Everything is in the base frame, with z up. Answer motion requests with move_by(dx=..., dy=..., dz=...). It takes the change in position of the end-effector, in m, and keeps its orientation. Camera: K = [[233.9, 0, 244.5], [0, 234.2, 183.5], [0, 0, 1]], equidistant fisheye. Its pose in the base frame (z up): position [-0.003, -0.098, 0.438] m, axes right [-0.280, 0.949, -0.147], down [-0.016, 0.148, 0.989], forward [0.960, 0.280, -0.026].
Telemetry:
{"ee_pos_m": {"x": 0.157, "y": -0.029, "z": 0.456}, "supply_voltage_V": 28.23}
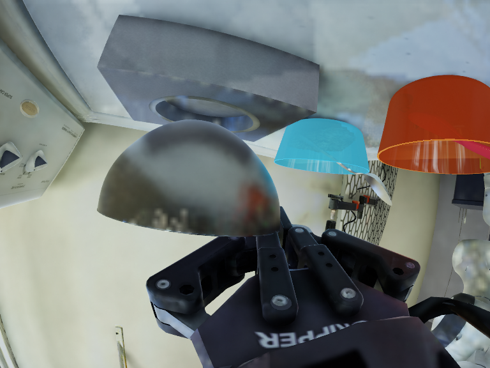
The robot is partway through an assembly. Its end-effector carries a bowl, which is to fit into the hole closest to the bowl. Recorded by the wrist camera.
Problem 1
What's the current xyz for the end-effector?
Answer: {"x": 0.157, "y": -0.029, "z": 0.456}
